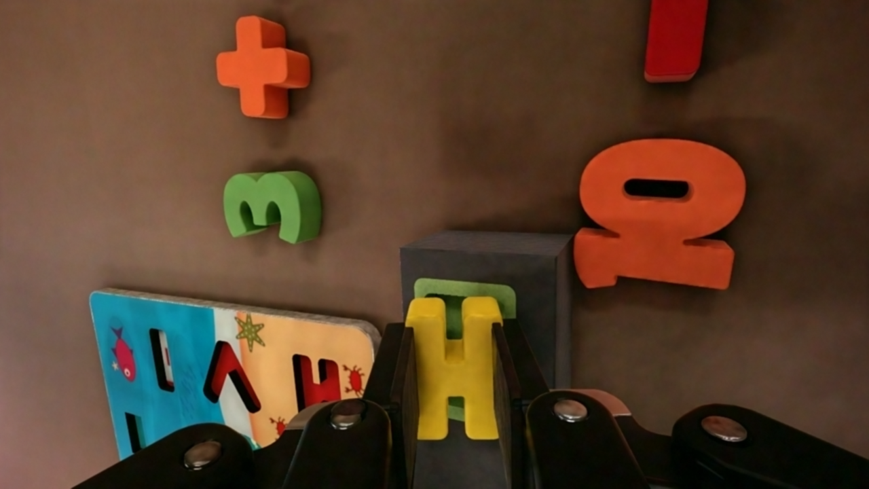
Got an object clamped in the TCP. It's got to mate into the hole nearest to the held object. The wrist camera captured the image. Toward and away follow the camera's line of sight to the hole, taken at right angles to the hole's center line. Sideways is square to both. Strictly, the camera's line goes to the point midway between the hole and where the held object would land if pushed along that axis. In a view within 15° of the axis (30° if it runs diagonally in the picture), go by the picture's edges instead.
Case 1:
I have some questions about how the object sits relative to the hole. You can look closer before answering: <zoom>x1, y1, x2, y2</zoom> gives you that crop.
<zoom>330, 190, 610, 470</zoom>
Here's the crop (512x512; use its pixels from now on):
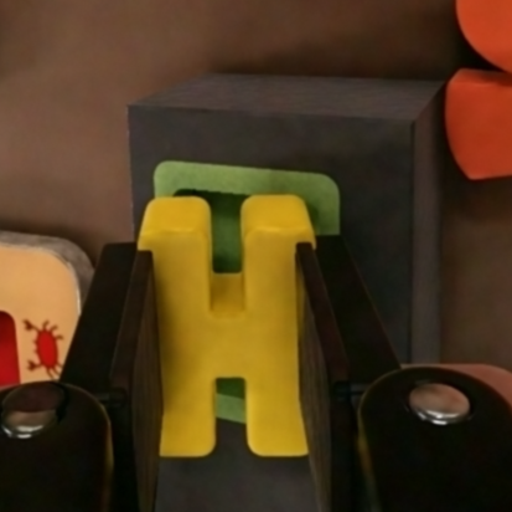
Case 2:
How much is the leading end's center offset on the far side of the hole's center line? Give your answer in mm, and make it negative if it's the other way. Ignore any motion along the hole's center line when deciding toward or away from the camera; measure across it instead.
-1.5
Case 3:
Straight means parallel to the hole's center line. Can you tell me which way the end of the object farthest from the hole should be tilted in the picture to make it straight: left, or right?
Left
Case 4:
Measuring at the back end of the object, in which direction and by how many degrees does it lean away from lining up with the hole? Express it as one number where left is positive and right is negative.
-18°
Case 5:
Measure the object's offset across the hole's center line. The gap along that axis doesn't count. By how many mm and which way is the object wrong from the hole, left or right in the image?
1.6 mm left
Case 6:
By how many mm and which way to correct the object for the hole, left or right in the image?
1.6 mm right
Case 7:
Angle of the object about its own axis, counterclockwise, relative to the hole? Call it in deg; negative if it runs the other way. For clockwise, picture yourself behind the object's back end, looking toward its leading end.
-1
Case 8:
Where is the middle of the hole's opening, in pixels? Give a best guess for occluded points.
(245,299)
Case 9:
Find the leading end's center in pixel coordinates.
(228,301)
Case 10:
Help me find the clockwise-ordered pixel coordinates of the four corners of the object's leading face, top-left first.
(145,196), (305,193), (306,401), (155,403)
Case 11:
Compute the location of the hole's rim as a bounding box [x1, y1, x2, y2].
[171, 187, 320, 415]
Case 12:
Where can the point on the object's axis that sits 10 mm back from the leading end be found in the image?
(228,336)
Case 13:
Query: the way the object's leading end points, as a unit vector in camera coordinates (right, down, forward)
[0.03, -0.21, 0.98]
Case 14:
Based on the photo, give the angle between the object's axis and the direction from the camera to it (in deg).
26°
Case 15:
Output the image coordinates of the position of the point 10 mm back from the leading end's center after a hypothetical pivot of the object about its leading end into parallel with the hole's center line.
(199,332)
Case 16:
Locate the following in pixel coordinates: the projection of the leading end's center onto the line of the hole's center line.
(230,316)
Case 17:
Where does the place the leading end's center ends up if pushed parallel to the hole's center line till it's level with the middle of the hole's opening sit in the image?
(242,285)
